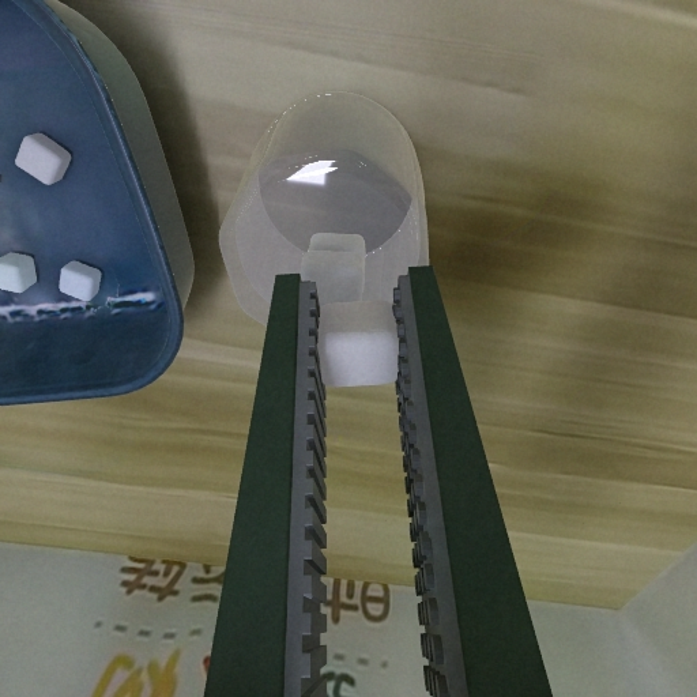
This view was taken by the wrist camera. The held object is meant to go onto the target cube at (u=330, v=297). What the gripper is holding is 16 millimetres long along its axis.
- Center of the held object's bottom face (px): (356, 322)
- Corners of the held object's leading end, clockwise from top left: (318, 300), (391, 295), (392, 342), (325, 347)
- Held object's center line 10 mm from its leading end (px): (358, 347)
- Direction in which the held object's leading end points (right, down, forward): [-0.01, -0.56, 0.83]
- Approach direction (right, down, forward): [0.01, -0.57, 0.82]
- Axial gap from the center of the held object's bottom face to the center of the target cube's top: 16 mm
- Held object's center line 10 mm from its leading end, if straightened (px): (357, 348)
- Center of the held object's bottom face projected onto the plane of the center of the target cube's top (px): (356, 289)
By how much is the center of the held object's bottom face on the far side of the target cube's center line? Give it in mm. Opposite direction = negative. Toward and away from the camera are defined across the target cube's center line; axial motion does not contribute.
-3
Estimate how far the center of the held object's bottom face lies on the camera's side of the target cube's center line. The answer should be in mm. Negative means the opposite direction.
3
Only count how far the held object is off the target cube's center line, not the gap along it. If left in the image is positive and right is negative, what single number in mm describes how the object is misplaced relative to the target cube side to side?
-6 mm
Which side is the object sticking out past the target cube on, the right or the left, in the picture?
right
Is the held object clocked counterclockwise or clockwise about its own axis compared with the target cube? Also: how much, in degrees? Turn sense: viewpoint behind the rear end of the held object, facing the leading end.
7.1 deg counterclockwise
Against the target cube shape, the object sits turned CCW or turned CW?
CCW
